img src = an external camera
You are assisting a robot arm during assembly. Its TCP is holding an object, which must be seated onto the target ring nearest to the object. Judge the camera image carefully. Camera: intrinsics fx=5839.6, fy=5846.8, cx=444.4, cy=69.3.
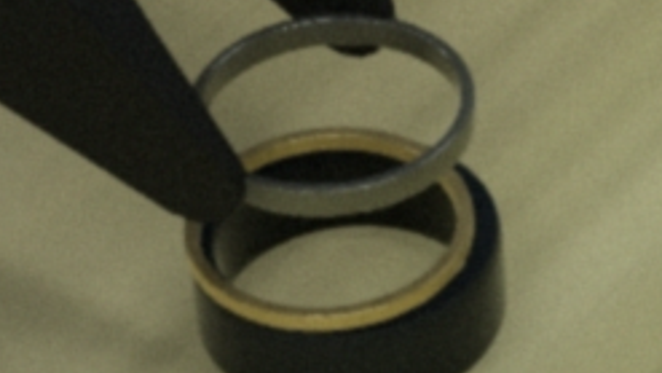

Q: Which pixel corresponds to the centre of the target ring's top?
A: [328, 217]
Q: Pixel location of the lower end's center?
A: [332, 126]
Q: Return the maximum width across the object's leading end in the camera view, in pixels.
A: 289
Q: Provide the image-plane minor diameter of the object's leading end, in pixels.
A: 179
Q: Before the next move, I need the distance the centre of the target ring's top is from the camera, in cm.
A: 42.9 cm
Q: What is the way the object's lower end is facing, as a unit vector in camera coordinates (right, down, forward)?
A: [0.07, 0.79, 0.61]
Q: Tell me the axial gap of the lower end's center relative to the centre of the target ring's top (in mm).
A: 9
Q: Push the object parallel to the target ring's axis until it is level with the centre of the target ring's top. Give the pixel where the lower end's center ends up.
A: [342, 218]
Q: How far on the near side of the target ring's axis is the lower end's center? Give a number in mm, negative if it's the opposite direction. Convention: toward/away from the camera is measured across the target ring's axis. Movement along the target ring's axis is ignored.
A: 0
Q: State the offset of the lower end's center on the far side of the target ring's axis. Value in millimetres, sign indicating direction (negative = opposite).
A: 0
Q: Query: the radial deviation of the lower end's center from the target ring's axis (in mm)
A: 1
